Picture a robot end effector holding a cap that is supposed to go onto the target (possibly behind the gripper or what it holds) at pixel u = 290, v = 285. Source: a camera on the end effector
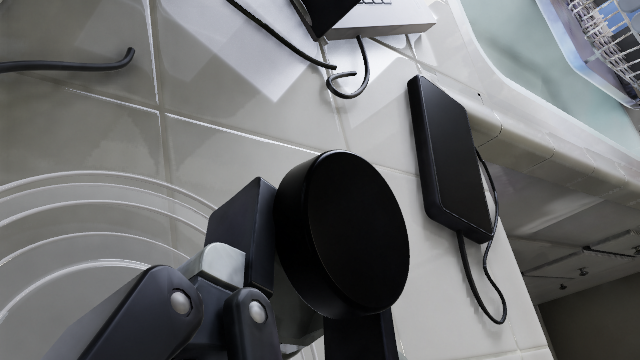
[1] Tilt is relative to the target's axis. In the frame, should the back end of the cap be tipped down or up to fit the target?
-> up
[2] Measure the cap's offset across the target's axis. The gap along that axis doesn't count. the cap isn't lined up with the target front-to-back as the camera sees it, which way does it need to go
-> back, away from the camera
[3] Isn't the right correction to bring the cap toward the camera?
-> No
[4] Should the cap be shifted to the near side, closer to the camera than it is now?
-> No
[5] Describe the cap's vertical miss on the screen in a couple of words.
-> Too far up
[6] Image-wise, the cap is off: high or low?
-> High
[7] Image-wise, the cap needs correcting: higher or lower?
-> Lower
